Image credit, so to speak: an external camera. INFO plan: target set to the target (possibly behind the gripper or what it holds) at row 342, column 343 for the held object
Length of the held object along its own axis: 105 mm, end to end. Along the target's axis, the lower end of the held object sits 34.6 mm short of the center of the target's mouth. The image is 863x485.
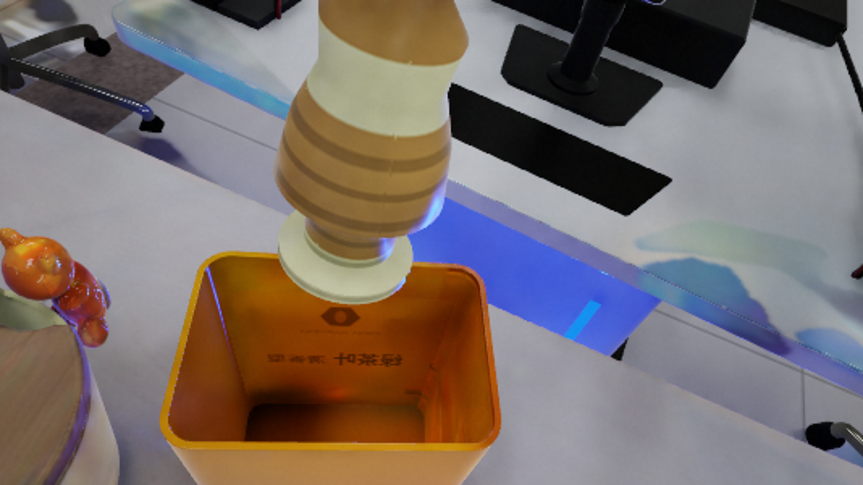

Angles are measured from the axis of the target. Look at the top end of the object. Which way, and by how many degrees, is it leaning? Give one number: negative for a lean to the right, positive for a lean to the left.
-6°
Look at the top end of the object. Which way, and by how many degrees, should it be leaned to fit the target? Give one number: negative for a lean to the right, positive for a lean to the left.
+6°
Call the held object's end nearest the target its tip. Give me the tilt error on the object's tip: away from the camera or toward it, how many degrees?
Toward the camera, 7°
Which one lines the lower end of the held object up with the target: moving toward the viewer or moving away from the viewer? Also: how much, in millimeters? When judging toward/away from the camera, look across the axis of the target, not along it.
4.0 mm toward
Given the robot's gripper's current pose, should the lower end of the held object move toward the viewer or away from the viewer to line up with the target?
Toward
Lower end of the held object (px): (345, 252)
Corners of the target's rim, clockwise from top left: (206, 254), (477, 269), (500, 444), (162, 441)
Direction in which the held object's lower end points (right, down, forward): [-0.24, 0.65, 0.72]
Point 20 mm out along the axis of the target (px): (345, 303)
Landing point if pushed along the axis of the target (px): (341, 330)
